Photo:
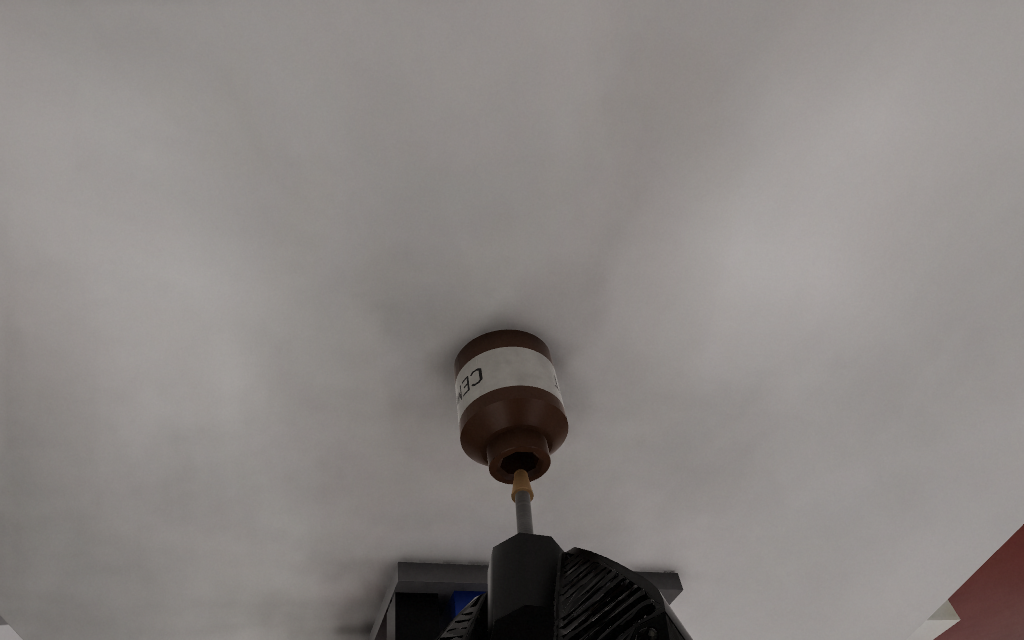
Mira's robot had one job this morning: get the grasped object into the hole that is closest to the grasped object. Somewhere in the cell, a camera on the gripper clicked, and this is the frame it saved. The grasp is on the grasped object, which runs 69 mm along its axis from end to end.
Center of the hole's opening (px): (520, 466)
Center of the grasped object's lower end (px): (520, 471)
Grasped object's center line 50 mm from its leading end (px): (529, 580)
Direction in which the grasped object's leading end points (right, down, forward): [-0.04, -0.40, 0.91]
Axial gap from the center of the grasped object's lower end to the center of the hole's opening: 0.26 cm
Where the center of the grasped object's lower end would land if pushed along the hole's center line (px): (519, 465)
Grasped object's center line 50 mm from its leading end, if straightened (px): (544, 612)
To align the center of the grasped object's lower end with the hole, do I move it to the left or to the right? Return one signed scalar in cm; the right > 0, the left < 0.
0.02
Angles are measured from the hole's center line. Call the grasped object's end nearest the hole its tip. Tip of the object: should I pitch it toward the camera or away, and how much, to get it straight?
Toward, 18°
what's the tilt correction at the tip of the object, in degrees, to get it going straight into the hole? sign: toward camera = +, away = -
+18°
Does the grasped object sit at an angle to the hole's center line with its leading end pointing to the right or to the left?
Right
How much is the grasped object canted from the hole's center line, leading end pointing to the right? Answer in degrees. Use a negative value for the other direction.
3
